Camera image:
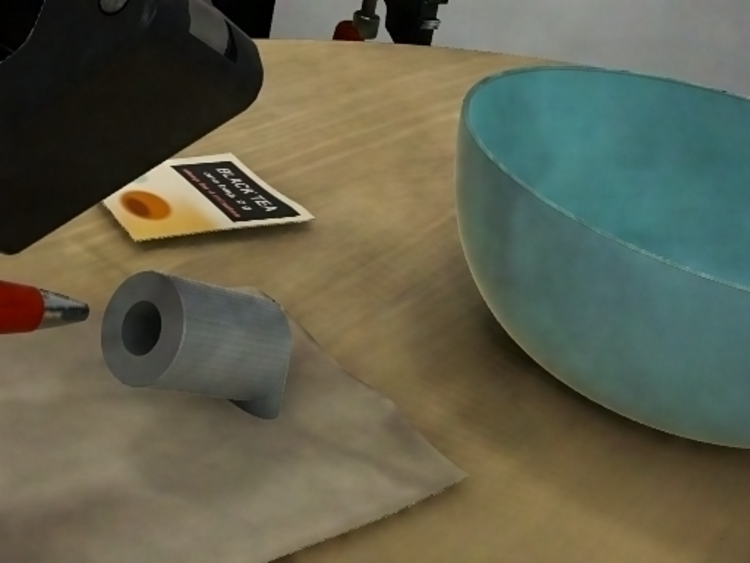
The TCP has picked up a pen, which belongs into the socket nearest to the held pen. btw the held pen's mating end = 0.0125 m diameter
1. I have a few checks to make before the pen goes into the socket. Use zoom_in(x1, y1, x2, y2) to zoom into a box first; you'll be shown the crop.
zoom_in(0, 210, 200, 410)
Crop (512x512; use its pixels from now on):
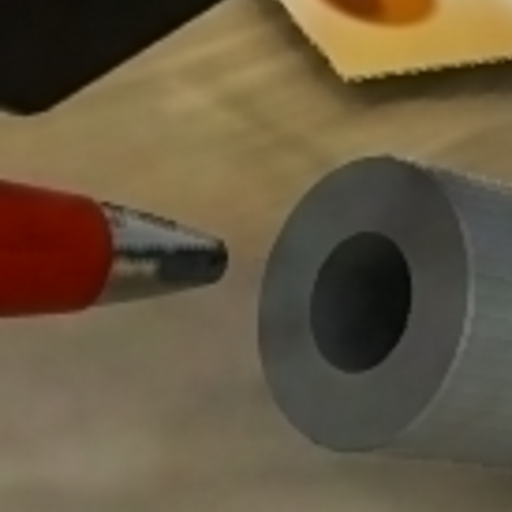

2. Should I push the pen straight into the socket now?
No. Swing the pen's tail end 6° toward the top of the picture, pivoting on its leading end. Move the pen 1.4 mm toward the bottom of the picture and 6.1 mm to the near side. Then push it straight in.
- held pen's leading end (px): (216, 260)
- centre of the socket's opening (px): (360, 302)
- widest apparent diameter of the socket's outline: 143 px
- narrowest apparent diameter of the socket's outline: 99 px
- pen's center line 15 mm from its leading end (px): (77, 253)
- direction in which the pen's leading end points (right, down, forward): [0.60, 0.06, 0.80]
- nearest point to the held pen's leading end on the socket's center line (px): (258, 283)
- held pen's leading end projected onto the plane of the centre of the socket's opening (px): (318, 279)
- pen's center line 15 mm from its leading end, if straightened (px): (83, 234)
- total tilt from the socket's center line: 6°
